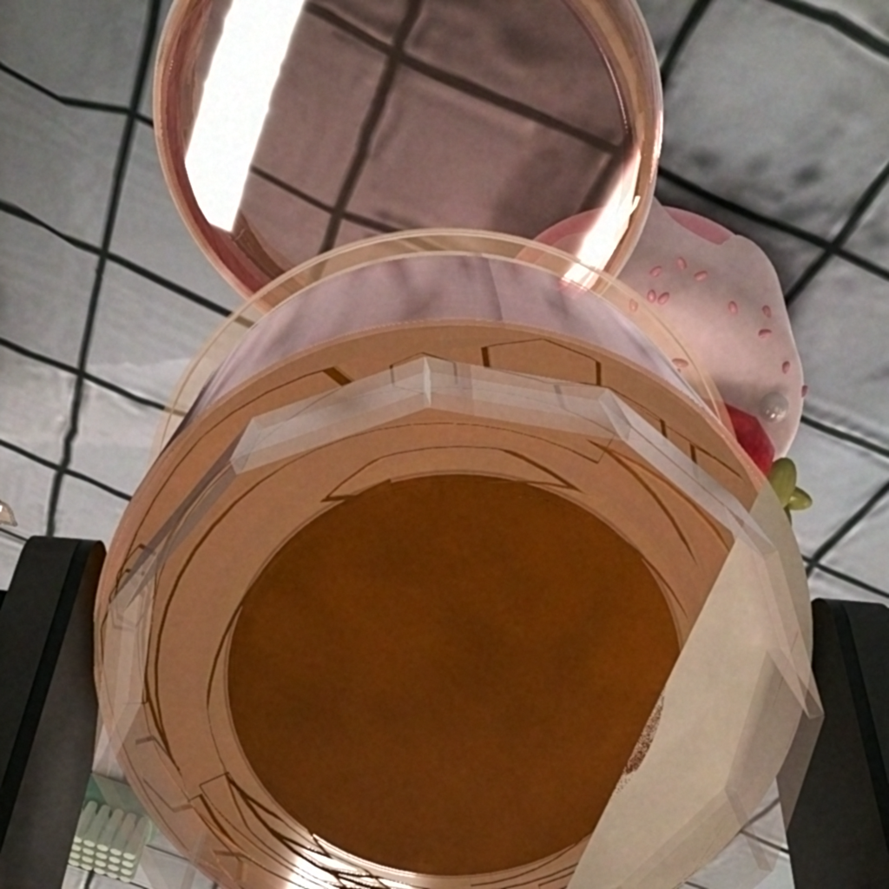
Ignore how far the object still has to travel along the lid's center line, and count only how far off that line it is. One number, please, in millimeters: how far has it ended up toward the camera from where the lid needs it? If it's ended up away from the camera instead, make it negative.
-33.5 mm
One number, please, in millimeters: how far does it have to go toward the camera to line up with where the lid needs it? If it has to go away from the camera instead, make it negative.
+33.5 mm
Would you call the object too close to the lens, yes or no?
No
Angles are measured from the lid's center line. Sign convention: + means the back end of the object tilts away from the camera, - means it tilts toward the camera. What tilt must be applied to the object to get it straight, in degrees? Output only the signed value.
+25
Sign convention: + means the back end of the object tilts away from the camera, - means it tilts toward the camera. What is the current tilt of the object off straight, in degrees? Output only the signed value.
-25
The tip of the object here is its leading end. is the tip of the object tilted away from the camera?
yes
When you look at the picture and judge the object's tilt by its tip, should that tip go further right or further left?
The tip should go further right.
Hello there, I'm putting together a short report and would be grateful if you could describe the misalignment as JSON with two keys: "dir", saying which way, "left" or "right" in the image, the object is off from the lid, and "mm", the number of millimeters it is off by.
{"dir": "right", "mm": 24.1}
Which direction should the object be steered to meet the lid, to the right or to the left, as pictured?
It should be steered to the left.
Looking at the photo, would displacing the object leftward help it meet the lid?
Yes
